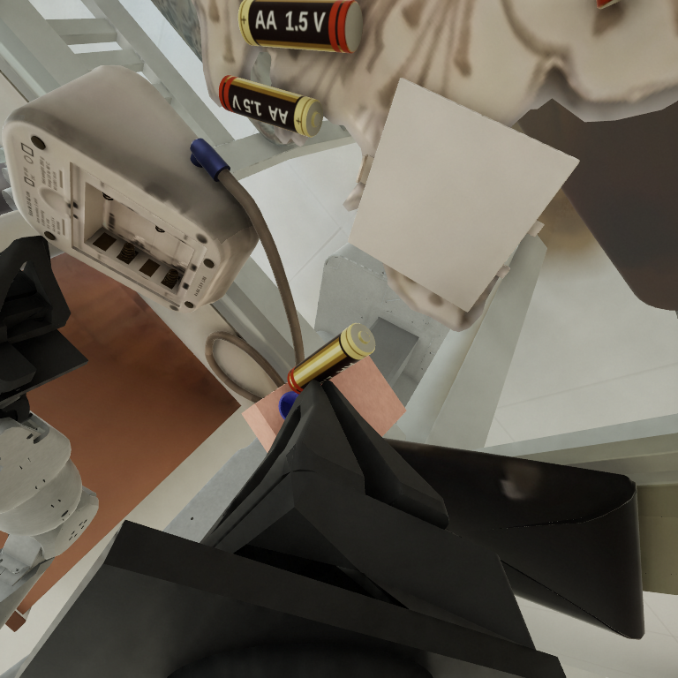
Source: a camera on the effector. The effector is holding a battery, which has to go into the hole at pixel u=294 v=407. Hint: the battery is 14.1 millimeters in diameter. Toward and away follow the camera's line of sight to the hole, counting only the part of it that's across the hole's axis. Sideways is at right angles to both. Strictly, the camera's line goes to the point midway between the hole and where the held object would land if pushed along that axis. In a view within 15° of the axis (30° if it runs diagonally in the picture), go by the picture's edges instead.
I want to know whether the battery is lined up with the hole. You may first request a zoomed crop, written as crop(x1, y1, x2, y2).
crop(240, 340, 360, 460)
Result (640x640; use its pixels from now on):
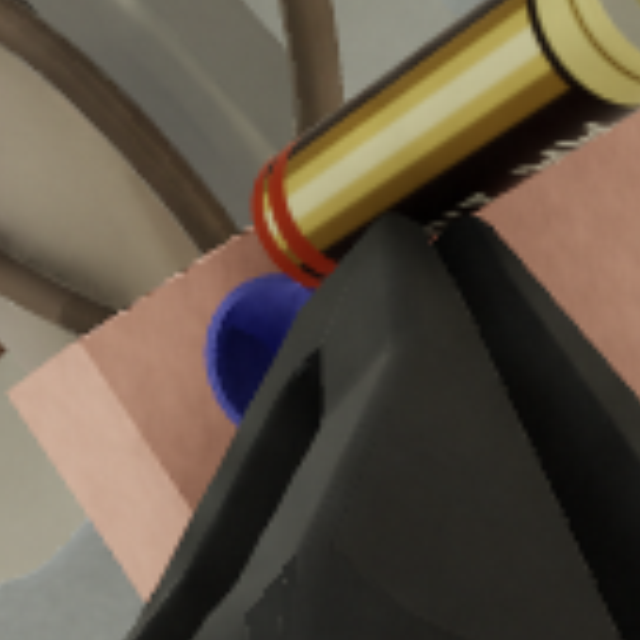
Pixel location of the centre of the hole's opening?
(287, 360)
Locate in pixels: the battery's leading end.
(313, 222)
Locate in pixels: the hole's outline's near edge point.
(227, 400)
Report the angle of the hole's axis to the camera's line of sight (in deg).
30 deg
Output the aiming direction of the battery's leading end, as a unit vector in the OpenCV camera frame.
[-0.60, 0.44, 0.66]
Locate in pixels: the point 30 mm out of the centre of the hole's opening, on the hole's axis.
(443, 268)
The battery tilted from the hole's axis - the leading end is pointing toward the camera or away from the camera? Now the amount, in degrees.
toward, 6 deg
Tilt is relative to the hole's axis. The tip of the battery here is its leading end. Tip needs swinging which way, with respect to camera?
Away from the camera.
